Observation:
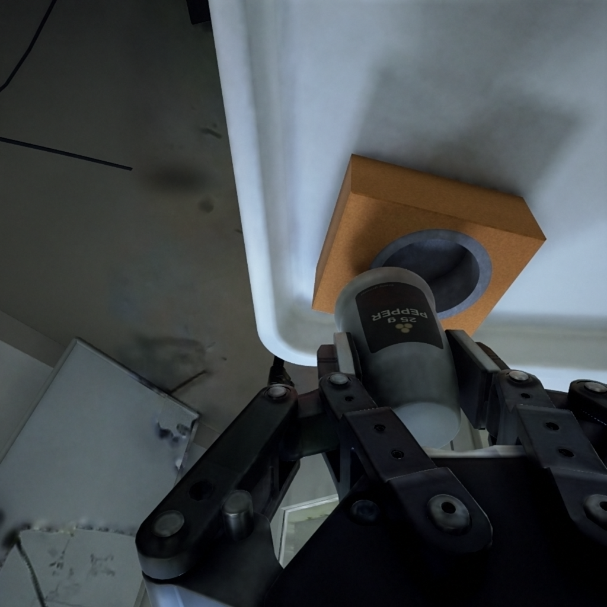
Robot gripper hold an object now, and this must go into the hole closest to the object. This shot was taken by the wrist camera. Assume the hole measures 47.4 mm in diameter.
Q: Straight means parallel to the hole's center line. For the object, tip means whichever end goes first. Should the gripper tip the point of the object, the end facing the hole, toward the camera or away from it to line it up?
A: Toward the camera
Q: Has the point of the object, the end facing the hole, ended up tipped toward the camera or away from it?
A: Away from it
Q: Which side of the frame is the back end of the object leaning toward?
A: Right
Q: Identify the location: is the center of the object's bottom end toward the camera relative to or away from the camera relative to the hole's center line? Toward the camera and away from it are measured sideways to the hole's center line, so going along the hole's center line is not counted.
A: away
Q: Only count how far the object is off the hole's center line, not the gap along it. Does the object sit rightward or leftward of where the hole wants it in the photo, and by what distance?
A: Leftward, 21.9 mm
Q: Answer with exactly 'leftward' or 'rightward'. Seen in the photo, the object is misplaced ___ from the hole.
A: leftward
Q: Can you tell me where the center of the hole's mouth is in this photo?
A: (427, 280)
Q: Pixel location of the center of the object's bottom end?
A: (383, 309)
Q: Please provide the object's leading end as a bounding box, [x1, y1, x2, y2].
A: [333, 265, 433, 348]
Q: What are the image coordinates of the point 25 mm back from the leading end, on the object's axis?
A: (393, 343)
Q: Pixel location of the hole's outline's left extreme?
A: (377, 286)
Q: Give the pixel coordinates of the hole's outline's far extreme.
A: (430, 314)
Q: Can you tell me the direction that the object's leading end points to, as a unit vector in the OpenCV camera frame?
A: [0.00, -0.55, 0.84]
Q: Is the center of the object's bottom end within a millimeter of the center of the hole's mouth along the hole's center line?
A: no
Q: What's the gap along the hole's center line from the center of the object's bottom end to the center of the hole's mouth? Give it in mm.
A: 15.1 mm
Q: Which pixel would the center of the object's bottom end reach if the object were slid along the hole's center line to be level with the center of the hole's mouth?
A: (381, 288)
